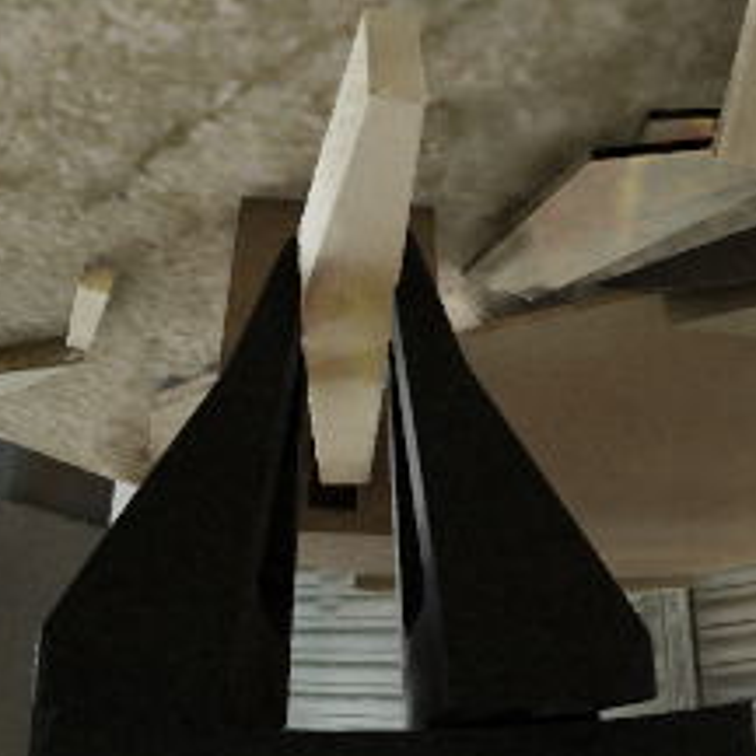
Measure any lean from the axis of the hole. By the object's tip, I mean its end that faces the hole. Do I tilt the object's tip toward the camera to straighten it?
No.
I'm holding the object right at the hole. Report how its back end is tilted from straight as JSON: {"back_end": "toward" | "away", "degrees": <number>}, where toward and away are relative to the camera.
{"back_end": "away", "degrees": 2}
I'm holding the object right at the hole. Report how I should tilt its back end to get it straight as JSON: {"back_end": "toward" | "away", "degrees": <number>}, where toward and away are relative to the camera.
{"back_end": "toward", "degrees": 2}
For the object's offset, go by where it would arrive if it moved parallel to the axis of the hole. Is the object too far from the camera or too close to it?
Too far from the camera, by 5.0 mm.
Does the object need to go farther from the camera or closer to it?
Closer to the camera, by 5.0 mm.
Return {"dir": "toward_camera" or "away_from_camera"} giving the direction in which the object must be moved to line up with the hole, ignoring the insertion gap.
{"dir": "toward_camera"}
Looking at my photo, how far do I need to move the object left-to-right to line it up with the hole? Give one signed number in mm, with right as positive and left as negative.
-2.0 mm
